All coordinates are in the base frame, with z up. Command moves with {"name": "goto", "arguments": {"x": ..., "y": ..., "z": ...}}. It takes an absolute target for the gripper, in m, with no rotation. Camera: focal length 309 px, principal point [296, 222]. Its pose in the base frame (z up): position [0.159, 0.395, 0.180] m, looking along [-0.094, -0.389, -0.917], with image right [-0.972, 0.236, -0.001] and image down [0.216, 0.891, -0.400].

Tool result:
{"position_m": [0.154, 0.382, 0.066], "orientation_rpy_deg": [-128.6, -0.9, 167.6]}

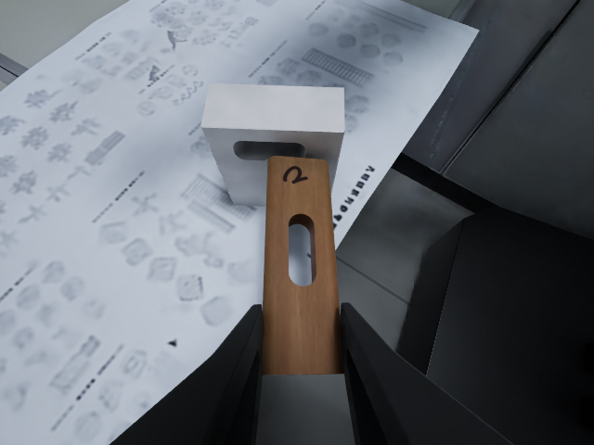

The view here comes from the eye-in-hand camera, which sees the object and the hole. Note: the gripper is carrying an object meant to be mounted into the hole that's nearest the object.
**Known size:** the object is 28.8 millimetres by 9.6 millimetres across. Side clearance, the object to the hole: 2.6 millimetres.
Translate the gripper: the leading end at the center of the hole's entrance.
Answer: {"name": "goto", "arguments": {"x": 0.166, "y": 0.374, "z": 0.069}}
